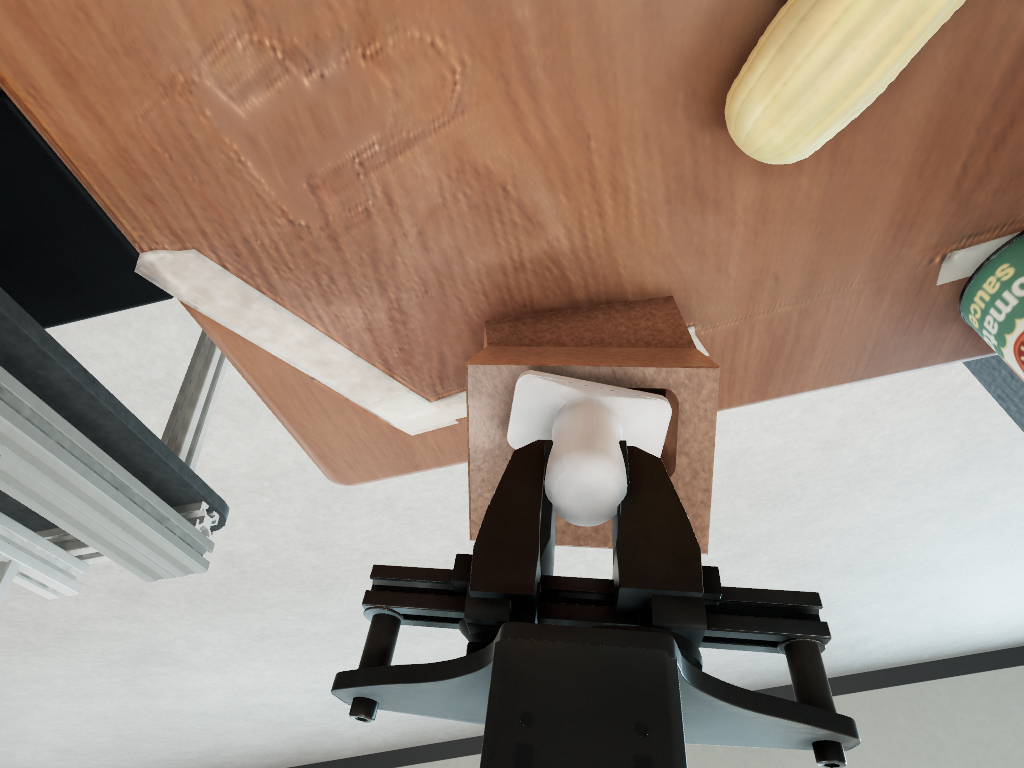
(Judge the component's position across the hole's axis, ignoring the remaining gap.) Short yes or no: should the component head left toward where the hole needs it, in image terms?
No

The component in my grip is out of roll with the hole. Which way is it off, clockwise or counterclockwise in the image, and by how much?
Clockwise, by 10°.

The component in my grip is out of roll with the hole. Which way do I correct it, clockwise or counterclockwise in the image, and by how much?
Counterclockwise, by 10°.

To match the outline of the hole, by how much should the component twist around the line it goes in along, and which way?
Anticlockwise, 10°.

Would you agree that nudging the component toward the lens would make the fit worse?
Yes

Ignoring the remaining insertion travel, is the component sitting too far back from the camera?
No.

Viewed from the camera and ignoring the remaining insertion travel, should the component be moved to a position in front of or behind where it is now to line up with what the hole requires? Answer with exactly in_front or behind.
behind

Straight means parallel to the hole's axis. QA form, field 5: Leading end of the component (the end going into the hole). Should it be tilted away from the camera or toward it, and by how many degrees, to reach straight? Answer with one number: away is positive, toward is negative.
5°

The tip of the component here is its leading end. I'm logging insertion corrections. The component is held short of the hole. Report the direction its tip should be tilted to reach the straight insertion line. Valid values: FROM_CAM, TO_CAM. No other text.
FROM_CAM

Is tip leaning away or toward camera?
toward

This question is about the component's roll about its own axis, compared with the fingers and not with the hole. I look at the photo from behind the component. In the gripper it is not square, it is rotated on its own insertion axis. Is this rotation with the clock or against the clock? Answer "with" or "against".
with

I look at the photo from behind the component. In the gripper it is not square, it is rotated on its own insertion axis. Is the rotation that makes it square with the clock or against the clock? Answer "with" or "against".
against

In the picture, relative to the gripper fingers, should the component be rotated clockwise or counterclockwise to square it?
It should be rotated counterclockwise.
